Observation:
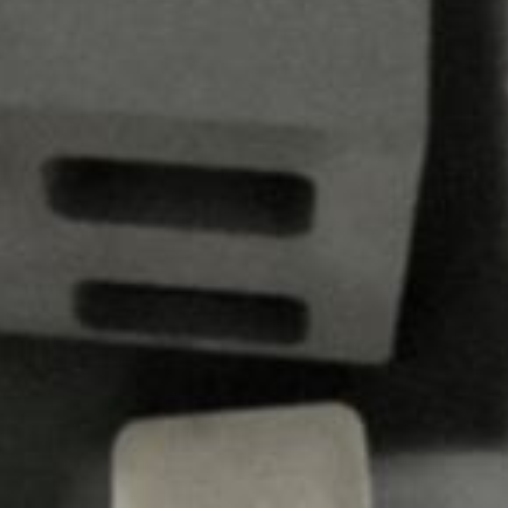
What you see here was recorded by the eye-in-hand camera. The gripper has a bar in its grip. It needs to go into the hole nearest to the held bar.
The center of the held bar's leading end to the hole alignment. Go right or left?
left
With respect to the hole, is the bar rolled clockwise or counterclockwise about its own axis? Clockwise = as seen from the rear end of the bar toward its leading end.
counterclockwise
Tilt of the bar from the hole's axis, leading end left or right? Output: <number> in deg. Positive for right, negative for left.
-7.6
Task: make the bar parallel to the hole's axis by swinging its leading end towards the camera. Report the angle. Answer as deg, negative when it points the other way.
8.5
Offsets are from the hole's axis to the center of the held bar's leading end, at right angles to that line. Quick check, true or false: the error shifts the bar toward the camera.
True
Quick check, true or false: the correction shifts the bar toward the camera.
False
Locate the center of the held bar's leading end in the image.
[240, 430]
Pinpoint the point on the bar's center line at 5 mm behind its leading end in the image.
[242, 477]
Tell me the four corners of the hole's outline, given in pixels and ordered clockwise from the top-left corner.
[65, 278], [310, 298], [308, 347], [78, 328]
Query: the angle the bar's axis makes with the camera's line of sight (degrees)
64.1°
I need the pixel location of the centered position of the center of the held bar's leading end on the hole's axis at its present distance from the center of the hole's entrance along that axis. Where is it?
[176, 433]
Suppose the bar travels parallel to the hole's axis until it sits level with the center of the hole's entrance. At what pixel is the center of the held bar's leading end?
[250, 308]
